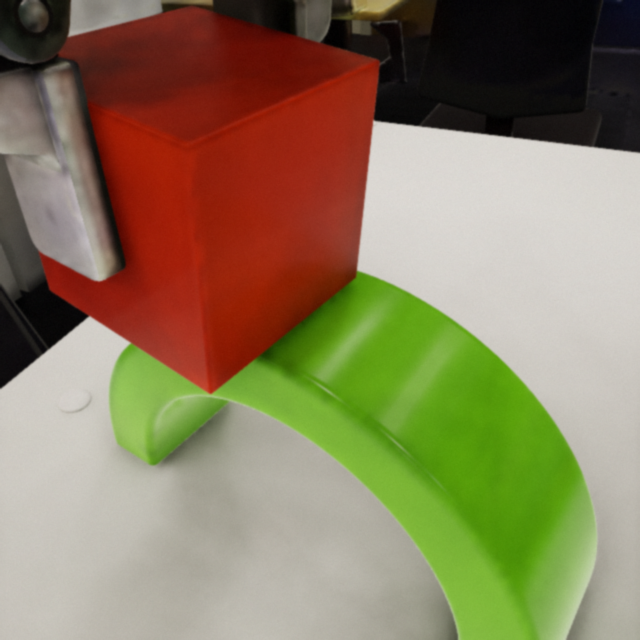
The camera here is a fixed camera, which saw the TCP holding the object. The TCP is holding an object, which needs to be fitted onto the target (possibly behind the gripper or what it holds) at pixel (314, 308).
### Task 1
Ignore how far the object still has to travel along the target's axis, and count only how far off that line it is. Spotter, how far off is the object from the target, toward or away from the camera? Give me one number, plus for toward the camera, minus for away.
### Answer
-8.3 mm
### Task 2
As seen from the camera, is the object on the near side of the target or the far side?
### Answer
far
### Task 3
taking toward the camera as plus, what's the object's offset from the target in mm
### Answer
-8.3 mm
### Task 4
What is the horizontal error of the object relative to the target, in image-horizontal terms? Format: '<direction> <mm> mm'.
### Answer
left 23.8 mm
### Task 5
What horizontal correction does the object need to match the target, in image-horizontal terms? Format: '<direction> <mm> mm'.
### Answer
right 23.8 mm
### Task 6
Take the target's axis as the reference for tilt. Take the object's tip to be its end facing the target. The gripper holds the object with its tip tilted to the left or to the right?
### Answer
The tip is tilted to the left.
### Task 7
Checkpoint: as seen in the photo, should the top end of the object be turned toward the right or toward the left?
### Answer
left
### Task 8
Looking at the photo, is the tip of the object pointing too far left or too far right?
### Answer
It's pointing too far left.
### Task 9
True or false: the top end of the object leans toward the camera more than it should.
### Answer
True
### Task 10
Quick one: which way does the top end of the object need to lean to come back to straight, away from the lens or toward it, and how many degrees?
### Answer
Away from the lens, 4°
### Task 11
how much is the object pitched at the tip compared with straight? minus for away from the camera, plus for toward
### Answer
-4°
